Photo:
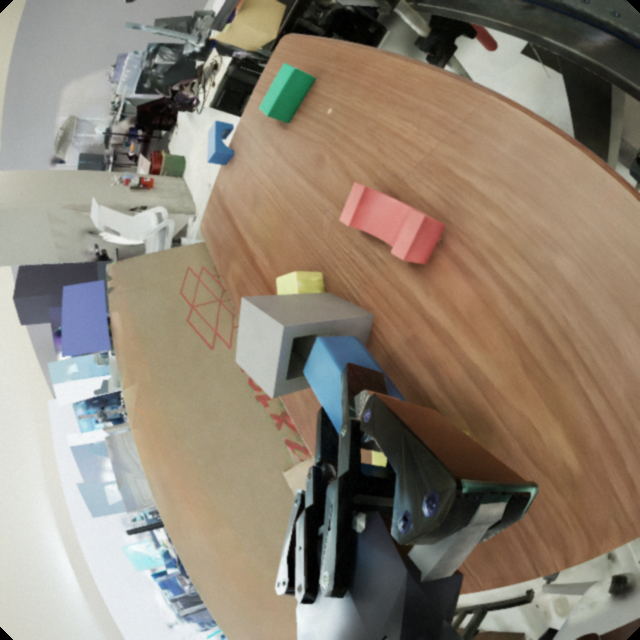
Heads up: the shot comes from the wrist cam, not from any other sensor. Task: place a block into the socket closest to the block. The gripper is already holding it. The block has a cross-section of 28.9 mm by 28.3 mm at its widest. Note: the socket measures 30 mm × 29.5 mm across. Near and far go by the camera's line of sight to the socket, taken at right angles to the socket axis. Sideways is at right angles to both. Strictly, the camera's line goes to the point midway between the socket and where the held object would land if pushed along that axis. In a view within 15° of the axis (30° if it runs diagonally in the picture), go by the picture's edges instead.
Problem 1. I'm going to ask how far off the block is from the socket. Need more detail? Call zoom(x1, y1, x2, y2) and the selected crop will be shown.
zoom(270, 290, 380, 400)
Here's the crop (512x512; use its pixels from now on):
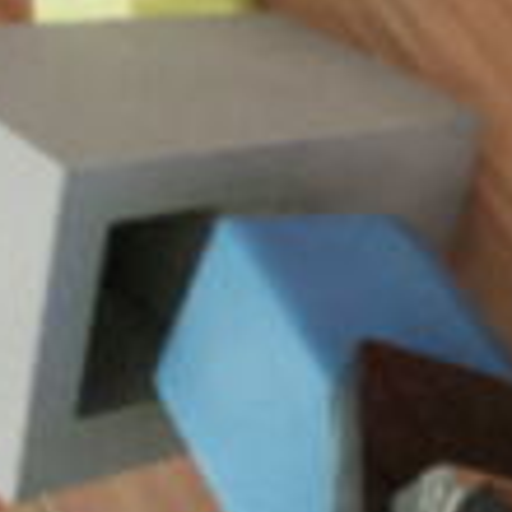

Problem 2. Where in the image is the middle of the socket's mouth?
(179, 306)

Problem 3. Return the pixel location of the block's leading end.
(276, 293)

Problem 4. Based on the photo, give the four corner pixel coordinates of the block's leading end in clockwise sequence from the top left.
(216, 212), (403, 207), (326, 361), (148, 378)

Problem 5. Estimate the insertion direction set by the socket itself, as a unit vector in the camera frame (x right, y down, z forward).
[-0.65, -0.38, 0.66]

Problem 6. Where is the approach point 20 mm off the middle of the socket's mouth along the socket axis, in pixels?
(277, 377)

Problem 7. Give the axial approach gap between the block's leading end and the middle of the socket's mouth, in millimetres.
11.3 mm

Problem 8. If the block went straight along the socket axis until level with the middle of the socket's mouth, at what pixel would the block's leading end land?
(220, 256)

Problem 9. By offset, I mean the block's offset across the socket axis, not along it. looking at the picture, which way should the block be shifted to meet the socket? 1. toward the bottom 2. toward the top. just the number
1

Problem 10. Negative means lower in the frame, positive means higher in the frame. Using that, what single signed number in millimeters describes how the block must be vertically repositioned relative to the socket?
-8.8 mm

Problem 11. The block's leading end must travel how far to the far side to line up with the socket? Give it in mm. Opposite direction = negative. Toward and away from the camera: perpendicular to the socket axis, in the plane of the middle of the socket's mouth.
-1.1

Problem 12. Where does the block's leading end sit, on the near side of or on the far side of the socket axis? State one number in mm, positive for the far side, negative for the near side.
1.1

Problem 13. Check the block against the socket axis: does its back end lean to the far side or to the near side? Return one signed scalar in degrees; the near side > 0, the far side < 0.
2

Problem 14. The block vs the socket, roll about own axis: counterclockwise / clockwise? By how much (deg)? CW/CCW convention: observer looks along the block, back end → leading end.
0°

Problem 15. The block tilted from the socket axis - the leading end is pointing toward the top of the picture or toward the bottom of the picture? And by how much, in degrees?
up, 18°

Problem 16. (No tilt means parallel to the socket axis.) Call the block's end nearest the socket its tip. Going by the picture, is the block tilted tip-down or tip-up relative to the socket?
tip-up
